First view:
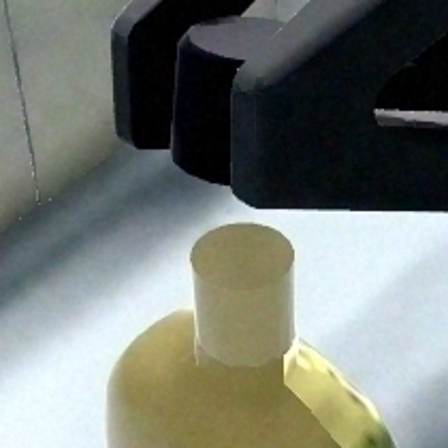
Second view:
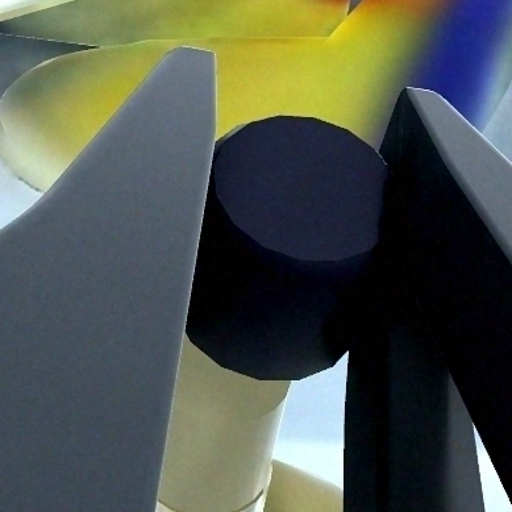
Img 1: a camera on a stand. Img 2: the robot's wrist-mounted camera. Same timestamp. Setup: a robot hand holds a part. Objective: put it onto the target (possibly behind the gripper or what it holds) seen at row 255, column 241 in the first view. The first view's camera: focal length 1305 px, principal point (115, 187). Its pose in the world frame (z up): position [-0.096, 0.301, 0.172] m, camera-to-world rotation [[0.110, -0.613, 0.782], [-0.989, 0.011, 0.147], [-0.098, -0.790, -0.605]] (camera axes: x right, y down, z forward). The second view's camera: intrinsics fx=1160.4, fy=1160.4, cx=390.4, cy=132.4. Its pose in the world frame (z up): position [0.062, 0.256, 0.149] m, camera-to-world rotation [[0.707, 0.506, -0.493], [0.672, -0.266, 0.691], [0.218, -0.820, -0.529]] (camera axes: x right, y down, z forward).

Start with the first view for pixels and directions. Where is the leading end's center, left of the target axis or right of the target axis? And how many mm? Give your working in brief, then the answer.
Leading end at (239, 160), target at (241, 255)
Gap along the axis ≈ 10.7 mm
Pushed straight on, it lands at (243, 236)
Its miss has a component of 3.0 px right
Scale that way ≈ 9.01 px/mm
Offset = 3.0 / 9.01 = 0.3 mm
=> right, 0.3 mm

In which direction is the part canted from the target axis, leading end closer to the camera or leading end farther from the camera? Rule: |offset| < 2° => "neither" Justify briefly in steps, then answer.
Leading end at (239, 160)
10 mm back along its center line: (248, 73)
If it were straight, that would be at (236, 82)
The difference has a component of 9.8 px farther from the camera
At about 5.28 px/mm, that's 9.8 / 5.28 = 1.9 mm
Its rear end leans asin(1.9 / 10) = 11° that way, so its leading end points closer to the camera
=> closer

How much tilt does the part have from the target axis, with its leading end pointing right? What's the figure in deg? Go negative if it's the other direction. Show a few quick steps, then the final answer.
Leading end at (239, 160)
10 mm back along its center line: (248, 73)
If it were straight, that would be at (236, 82)
The difference has a component of 12.8 px right
At about 9.72 px/mm, that's 12.8 / 9.72 = 1.3 mm
Its rear end leans asin(1.3 / 10) = 7° that way, so its leading end points left
=> -7

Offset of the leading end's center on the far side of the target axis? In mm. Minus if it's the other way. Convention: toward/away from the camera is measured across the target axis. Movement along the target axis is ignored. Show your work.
The first view: leading end at (239, 160), target at (241, 255)
The second view: leading end at (268, 299), target at (223, 371)
Let g be the gap along the axis, d the offset away from the first view's camera, and s the offset to the right in the first view
s ≈ 0.3 mm
In the first view it looks 10.2 mm out along the axis: 0.76 g + 0.65 d = 10.2
In the second view it looks 5.9 mm out along the axis: 0.71 g - 0.44 d - 0.55 s = 5.9
Solving: g = 10.6 mm, d = 3.3 mm
=> 3.3
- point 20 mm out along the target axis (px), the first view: (233, 105)
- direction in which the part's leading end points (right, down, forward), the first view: [-0.04, 0.89, 0.45]
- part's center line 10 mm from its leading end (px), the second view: (295, 220)
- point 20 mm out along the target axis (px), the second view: (261, 180)
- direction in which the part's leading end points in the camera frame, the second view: [-0.27, 0.67, 0.69]
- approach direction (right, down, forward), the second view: [-0.22, 0.82, 0.53]
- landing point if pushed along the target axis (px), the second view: (247, 395)
